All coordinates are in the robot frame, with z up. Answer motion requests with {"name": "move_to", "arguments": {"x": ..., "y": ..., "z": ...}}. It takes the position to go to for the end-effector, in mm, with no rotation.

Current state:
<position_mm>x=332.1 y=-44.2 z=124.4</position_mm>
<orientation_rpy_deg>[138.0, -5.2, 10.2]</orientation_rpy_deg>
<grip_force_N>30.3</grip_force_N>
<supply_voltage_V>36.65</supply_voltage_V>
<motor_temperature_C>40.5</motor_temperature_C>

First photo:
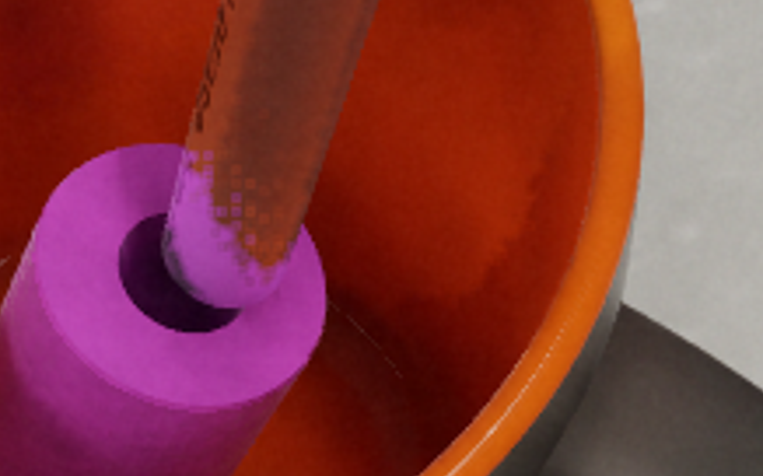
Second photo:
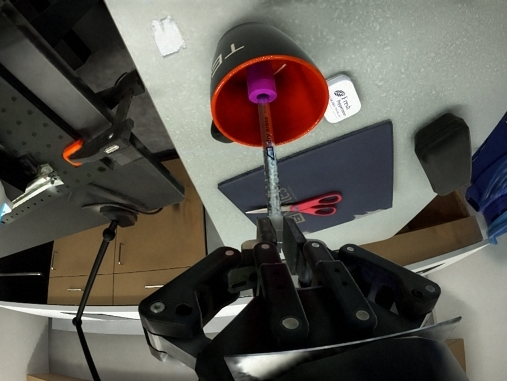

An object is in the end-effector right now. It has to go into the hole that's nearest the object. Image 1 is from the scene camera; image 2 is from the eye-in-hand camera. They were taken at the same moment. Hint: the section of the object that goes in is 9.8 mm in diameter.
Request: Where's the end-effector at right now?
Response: x=332.1 y=-44.2 z=124.4
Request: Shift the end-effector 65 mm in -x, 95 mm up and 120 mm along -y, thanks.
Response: {"name": "move_to", "arguments": {"x": 267.1, "y": -164.2, "z": 219.4}}
